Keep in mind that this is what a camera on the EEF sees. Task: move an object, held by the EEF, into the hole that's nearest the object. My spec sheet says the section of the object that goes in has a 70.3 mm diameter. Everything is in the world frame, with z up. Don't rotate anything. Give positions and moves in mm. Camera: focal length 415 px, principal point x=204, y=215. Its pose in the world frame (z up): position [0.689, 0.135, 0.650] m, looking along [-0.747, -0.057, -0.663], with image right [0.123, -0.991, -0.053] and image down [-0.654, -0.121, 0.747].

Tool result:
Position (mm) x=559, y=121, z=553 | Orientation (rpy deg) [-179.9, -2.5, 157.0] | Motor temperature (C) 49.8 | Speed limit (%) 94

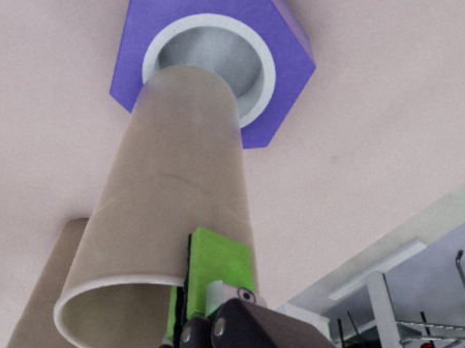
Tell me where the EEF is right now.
x=559, y=121, z=553

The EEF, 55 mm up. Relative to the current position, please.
x=0, y=0, z=55
